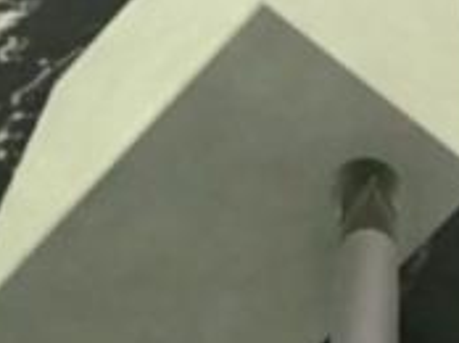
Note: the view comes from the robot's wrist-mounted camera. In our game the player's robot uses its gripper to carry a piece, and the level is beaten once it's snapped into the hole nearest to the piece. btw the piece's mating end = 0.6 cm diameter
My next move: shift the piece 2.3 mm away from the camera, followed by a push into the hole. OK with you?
No. Tilt the piece's tail end 7 degrees away from the camera, pivoting on its leading end. Then make that move, and push it straight in.
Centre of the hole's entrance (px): [365, 191]
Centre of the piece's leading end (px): [370, 182]
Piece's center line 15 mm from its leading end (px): [367, 252]
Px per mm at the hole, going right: 9.0
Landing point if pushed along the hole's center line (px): [370, 173]
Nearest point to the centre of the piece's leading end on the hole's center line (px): [364, 201]
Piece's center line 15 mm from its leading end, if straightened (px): [366, 268]
